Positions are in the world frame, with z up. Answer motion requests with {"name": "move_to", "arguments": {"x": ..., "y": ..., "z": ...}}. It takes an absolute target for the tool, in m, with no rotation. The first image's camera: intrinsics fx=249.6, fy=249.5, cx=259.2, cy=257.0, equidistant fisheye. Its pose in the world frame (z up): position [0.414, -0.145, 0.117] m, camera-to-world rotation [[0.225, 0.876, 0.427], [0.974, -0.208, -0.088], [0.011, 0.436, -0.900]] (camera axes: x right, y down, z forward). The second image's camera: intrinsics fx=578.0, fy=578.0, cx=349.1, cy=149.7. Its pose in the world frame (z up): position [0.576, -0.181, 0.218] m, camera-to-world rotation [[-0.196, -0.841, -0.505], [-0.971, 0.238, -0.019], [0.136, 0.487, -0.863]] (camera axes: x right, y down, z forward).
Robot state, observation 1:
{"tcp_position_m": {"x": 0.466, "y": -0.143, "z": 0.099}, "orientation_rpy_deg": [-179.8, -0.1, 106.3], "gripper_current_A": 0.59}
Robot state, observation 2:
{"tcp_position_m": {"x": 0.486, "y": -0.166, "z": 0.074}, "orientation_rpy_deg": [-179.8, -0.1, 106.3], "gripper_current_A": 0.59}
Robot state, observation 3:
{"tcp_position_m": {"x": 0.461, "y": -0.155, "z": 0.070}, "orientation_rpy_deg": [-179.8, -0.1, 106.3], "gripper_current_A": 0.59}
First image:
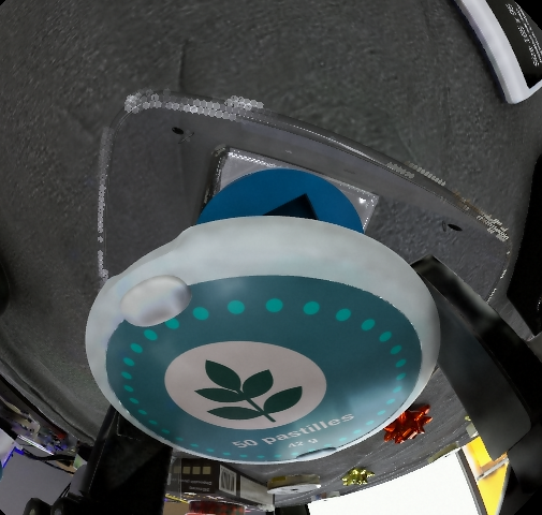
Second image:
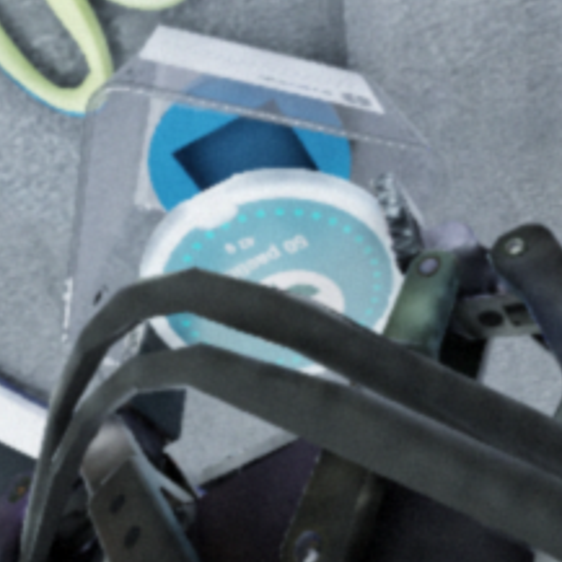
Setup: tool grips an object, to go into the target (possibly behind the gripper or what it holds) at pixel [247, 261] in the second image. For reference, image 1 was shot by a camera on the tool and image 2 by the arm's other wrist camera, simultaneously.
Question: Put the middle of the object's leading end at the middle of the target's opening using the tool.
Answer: {"name": "move_to", "arguments": {"x": 0.464, "y": -0.146, "z": 0.062}}
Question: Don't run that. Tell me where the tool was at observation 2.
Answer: {"x": 0.486, "y": -0.166, "z": 0.074}
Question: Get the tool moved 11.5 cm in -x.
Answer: {"name": "move_to", "arguments": {"x": 0.346, "y": -0.155, "z": 0.070}}
